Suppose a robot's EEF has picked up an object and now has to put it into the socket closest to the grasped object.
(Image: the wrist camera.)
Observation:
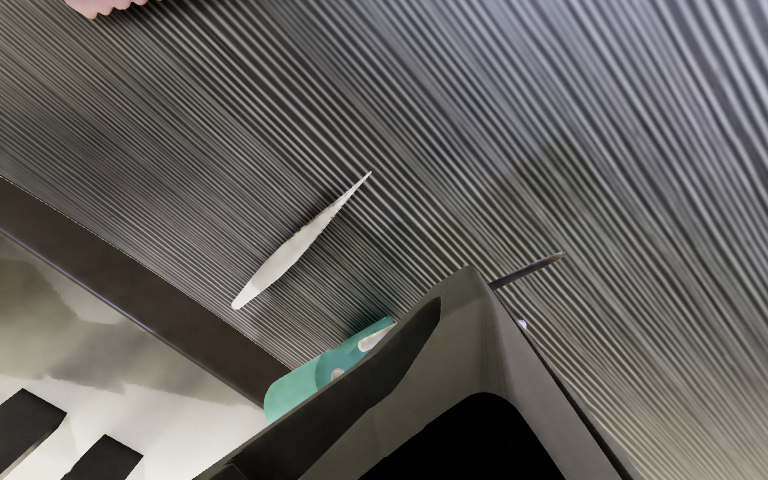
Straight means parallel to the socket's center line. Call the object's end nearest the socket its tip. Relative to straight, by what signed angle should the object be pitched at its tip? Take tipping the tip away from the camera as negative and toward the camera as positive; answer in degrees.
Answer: +11°
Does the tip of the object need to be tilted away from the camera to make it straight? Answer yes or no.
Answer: no
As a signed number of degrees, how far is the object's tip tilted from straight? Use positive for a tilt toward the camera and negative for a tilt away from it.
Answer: -11°
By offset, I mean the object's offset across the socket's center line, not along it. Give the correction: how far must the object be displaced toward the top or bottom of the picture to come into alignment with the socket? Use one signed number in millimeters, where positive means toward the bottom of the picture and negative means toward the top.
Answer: +6 mm
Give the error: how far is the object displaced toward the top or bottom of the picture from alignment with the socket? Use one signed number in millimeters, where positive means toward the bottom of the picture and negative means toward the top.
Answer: -6 mm
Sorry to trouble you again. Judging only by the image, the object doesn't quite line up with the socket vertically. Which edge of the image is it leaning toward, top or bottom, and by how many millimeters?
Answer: Top, 6 mm
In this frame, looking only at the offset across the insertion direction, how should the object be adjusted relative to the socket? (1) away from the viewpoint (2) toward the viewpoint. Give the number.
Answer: 2
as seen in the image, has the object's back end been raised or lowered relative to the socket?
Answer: it's been lowered.
